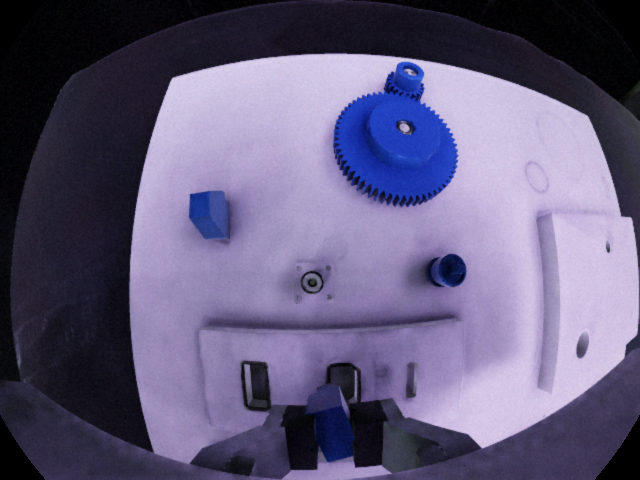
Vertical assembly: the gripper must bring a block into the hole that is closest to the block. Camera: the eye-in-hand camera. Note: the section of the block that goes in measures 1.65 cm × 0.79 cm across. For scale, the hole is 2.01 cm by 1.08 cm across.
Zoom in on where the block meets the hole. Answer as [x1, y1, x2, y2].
[270, 330, 390, 450]
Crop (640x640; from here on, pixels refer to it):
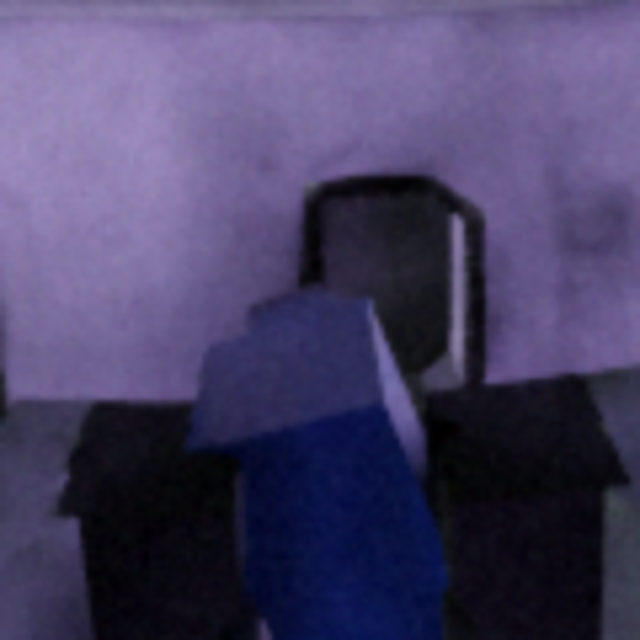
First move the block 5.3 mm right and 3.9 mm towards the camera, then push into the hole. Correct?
No. Roll the block 18° clockwise, as seen from its back end. Then make that move, and slide it straight in.
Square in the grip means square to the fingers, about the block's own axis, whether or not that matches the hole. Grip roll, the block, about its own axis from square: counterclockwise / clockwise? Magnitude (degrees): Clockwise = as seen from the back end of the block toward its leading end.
Counterclockwise, 17°
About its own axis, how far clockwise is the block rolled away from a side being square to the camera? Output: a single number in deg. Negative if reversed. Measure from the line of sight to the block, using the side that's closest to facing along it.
-17
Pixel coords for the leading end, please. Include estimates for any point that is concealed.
(331,378)
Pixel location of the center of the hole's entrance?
(394,312)
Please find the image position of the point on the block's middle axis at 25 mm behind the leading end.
(338,553)
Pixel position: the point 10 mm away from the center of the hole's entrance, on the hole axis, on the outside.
(404,366)
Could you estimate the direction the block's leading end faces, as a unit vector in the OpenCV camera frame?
[0.03, 0.17, 0.98]
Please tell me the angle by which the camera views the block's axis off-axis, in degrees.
27°
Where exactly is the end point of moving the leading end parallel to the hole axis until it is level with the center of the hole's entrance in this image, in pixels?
(330,364)
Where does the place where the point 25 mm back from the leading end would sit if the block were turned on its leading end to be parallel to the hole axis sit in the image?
(341,552)
